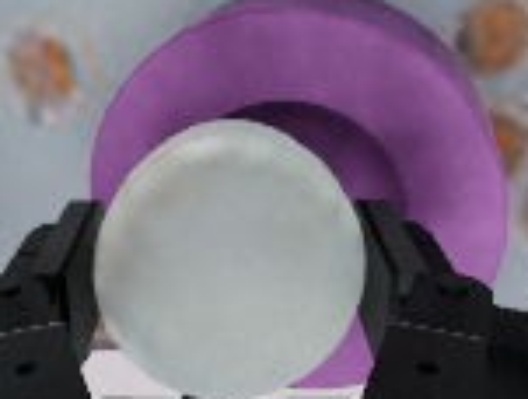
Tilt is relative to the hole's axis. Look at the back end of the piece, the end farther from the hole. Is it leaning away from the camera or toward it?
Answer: Toward it
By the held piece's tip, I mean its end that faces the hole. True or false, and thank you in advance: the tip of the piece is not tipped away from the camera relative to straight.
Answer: False
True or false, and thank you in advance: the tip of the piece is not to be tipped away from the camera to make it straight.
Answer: True
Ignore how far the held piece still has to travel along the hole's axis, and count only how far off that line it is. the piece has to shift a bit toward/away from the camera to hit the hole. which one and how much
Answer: toward, 4.2 mm
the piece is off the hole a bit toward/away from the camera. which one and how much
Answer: away, 4.2 mm
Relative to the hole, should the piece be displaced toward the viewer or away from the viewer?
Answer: Toward the viewer
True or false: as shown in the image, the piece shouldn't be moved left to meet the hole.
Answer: True
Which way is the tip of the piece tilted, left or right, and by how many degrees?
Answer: Left, 9 degrees
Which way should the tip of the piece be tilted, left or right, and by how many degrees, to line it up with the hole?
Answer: Right, 9 degrees
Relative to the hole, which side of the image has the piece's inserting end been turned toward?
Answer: Left
